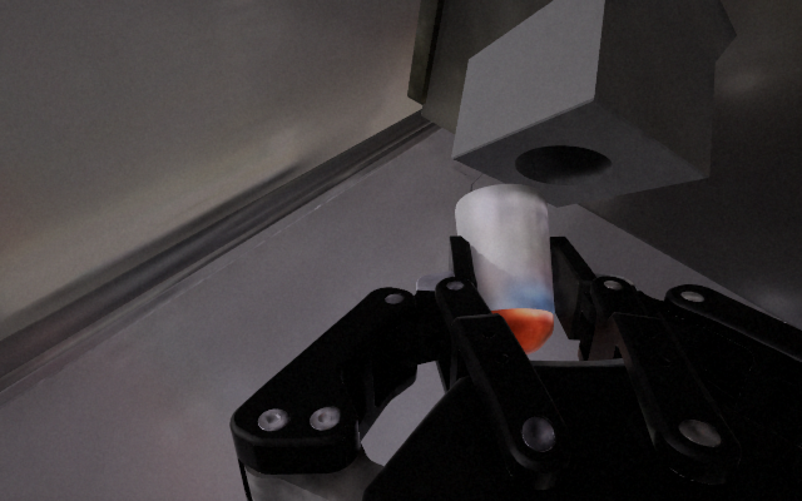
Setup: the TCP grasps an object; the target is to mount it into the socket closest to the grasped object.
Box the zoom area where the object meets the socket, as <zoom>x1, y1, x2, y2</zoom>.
<zoom>360, 50, 680, 370</zoom>
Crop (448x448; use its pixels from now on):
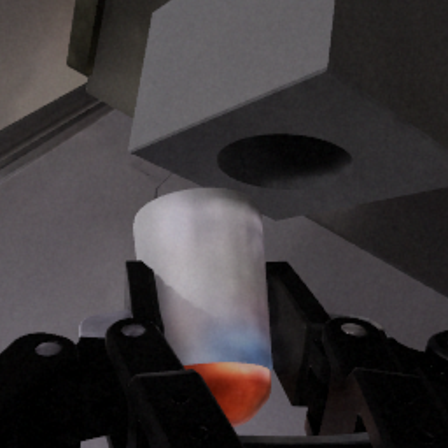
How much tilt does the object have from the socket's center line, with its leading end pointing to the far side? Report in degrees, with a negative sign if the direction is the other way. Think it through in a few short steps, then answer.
If it were straight, the object would be seen about 71° from end-on
It's seen about 64° from end-on
Its rear end leans 71 - 64 = 7° to the near side, so its leading end points to the far side
Answer: 7
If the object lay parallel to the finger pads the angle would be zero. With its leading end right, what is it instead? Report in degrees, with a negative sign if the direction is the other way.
0
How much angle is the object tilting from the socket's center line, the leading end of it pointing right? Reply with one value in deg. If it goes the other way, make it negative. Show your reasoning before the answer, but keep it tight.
Leading end at (195, 217)
30 mm back along its center line: (205, 318)
If it were straight, that would be at (179, 320)
The difference has a component of 25.1 px right
At about 3.8 px/mm, that's 25.1 / 3.8 = 6.6 mm
Its rear end leans asin(6.6 / 30) = 13° that way, so its leading end points left
Answer: -13
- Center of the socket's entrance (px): (282, 164)
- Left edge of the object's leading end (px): (133, 223)
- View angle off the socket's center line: 65°
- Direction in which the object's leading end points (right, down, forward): [0.00, -0.93, 0.36]
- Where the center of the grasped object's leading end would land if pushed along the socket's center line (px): (204, 158)
